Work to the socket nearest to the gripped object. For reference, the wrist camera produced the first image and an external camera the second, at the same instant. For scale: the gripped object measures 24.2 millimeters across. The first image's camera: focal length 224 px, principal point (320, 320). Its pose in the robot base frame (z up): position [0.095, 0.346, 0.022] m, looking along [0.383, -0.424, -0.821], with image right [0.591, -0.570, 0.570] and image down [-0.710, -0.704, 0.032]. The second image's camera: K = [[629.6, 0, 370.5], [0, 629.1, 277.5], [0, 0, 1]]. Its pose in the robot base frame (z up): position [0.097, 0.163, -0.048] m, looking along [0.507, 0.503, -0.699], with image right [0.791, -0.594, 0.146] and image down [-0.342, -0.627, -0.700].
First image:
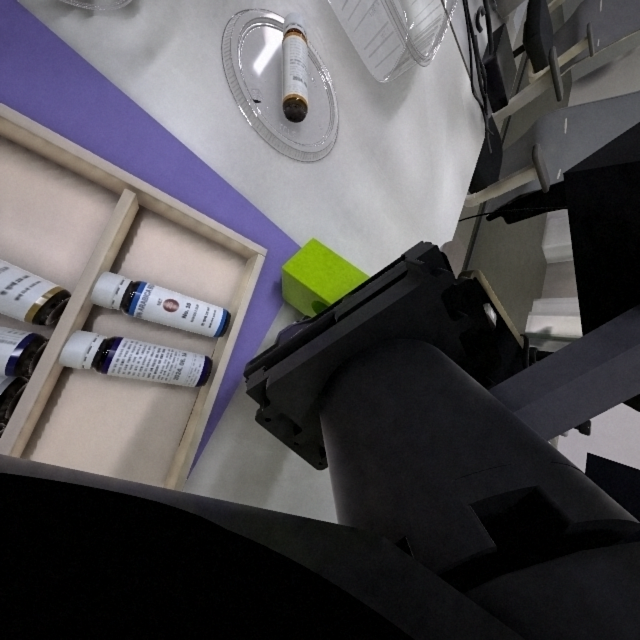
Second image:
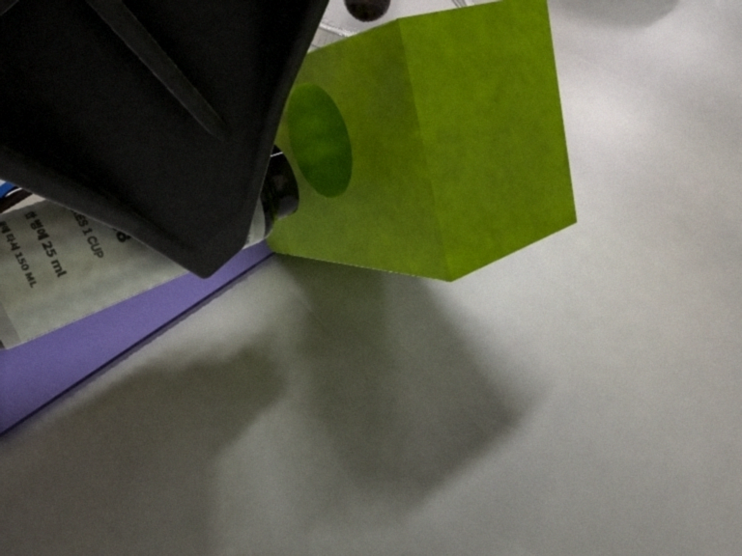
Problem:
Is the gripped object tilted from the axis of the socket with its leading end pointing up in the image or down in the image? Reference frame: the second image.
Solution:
Up
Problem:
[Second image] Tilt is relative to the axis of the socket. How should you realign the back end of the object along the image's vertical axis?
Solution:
Tilt it up
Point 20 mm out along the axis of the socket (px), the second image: (243, 163)
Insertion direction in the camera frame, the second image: [0.79, -0.34, 0.51]
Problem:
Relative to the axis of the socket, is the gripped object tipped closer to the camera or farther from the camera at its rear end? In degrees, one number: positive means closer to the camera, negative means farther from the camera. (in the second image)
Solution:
-1
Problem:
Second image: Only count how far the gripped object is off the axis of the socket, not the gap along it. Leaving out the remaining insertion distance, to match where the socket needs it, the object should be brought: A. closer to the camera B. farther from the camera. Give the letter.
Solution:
A
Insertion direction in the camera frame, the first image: [0.59, -0.71, 0.38]
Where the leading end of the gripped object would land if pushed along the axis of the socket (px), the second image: (317, 166)
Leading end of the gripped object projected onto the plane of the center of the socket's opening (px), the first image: (320, 313)
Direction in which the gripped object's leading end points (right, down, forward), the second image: [0.78, -0.40, 0.47]
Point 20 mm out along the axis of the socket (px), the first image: (309, 329)
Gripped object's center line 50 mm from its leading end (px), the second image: (63, 259)
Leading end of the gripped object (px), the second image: (277, 178)
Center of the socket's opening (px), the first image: (324, 312)
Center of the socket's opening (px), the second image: (318, 142)
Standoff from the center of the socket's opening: 11.4 mm
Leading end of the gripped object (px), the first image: (312, 322)
